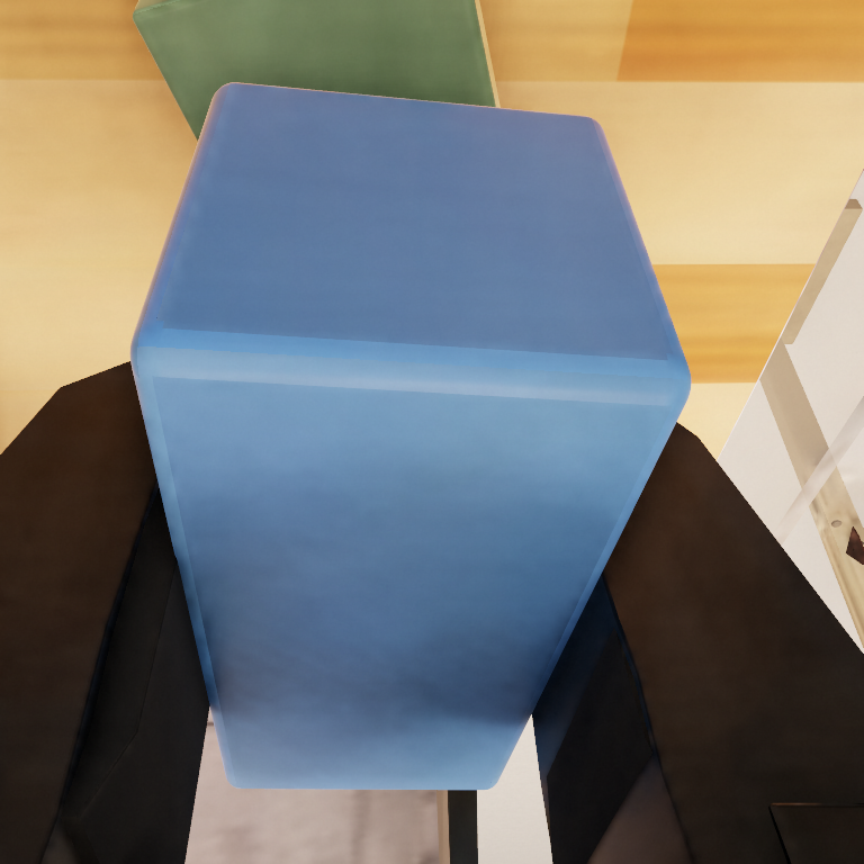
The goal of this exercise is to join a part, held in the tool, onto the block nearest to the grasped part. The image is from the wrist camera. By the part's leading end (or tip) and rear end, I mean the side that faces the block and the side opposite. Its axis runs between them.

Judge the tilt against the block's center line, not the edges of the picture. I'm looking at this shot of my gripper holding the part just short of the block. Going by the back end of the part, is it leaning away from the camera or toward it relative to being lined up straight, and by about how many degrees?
Toward the camera, 4°

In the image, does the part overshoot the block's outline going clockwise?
Yes.

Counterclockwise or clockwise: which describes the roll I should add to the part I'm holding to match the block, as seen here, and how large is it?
Counterclockwise, 21°.

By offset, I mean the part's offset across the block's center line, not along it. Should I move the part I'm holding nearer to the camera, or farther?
I should move it nearer.

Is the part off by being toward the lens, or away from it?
Away from the lens, 3.3 mm.

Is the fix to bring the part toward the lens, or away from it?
Toward the lens, 3.3 mm.
